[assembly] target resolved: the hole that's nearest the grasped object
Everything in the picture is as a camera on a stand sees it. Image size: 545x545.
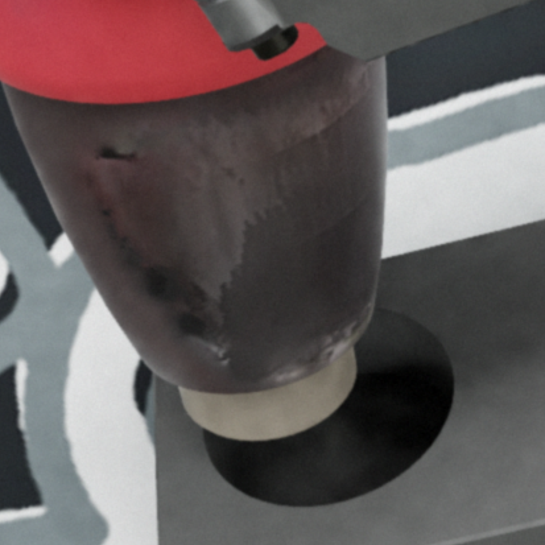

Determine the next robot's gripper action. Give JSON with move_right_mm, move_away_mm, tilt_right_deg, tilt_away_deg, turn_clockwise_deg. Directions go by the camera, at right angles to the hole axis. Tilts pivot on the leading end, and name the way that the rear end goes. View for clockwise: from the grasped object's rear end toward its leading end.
{"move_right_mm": 8.2, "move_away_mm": -6.3, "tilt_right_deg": -8, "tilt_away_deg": -6, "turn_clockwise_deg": 0}
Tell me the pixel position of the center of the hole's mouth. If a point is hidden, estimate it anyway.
[327, 402]
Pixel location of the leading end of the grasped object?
[269, 383]
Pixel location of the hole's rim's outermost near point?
[365, 493]
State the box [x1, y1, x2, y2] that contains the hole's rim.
[203, 306, 453, 506]
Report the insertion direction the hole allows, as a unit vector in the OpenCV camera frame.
[0.24, 0.65, 0.72]
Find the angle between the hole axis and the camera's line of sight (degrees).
43.0
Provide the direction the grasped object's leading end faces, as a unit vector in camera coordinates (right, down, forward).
[0.14, 0.76, 0.63]
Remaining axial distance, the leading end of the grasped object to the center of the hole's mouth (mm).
3.7 mm
